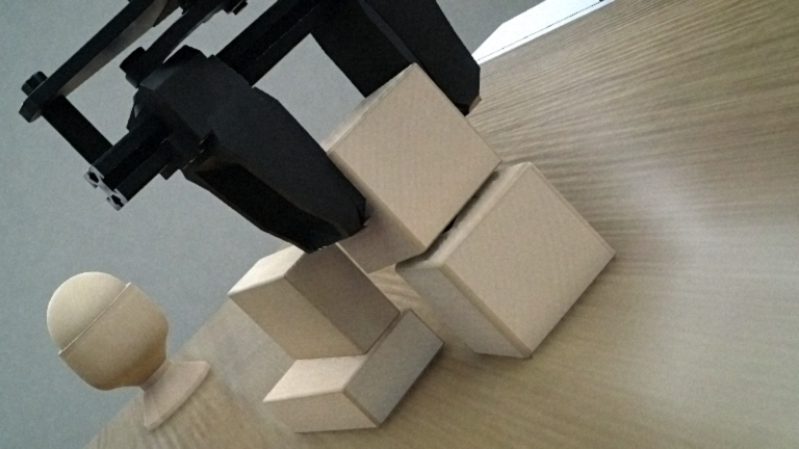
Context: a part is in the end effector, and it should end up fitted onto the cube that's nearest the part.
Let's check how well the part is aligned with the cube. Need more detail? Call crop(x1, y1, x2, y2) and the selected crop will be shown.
crop(280, 50, 590, 360)
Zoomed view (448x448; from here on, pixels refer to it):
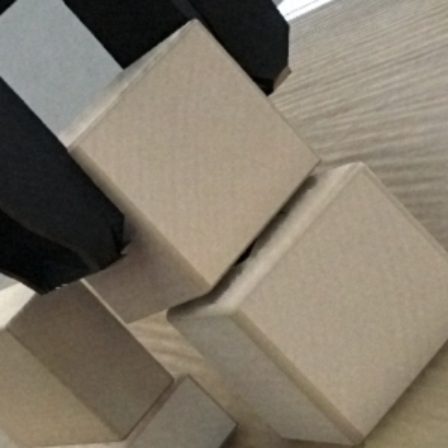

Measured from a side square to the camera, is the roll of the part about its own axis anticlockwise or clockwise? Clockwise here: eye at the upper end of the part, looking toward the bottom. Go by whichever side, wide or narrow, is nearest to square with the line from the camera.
anticlockwise

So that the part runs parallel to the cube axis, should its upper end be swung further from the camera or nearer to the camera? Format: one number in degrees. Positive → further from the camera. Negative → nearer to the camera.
0

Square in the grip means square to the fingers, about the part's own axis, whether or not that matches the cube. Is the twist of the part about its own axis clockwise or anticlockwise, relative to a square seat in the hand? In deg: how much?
0°

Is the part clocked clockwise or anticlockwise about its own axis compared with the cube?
anticlockwise

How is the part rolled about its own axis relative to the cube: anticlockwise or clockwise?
anticlockwise

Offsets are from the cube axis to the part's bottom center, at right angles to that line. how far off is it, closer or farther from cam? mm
farther, 8 mm
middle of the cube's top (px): (256, 239)
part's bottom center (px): (223, 244)
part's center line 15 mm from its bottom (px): (158, 176)
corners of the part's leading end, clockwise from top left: (235, 201), (325, 158), (208, 295), (125, 326)
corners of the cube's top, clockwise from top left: (283, 179), (361, 156), (224, 309), (159, 316)
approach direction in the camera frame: [0.69, 0.70, 0.18]
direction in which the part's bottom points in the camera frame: [0.68, 0.71, 0.17]
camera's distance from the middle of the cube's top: 23.6 cm
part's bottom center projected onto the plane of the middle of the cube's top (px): (229, 250)
